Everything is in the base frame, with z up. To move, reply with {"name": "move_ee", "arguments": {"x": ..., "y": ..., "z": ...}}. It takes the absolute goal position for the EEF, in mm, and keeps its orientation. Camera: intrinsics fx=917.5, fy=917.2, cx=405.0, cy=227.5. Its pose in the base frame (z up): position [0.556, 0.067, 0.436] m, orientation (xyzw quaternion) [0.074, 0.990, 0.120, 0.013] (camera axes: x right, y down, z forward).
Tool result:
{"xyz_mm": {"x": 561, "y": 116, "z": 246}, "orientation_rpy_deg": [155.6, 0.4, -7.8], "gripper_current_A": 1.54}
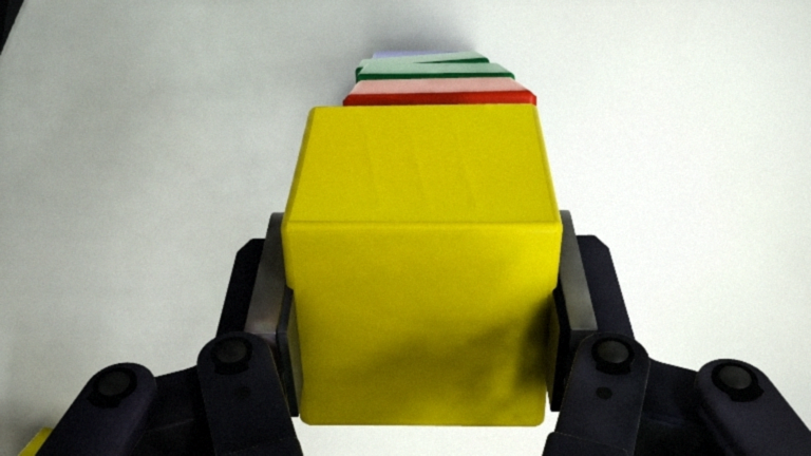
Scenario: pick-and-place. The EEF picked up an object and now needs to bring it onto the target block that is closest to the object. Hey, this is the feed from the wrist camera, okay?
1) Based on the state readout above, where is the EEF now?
{"x": 561, "y": 116, "z": 246}

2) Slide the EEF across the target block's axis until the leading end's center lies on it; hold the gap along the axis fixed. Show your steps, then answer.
Now at {"x": 561, "y": 116, "z": 246}
Move by {"x": -4, "y": 3, "z": 0}
x: 561 - 4 = 557
y: 116 + 3 = 119
z: 246 + 0 = 246
So: {"name": "move_ee", "arguments": {"x": 557, "y": 119, "z": 246}}

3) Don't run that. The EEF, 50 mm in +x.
{"name": "move_ee", "arguments": {"x": 611, "y": 116, "z": 246}}
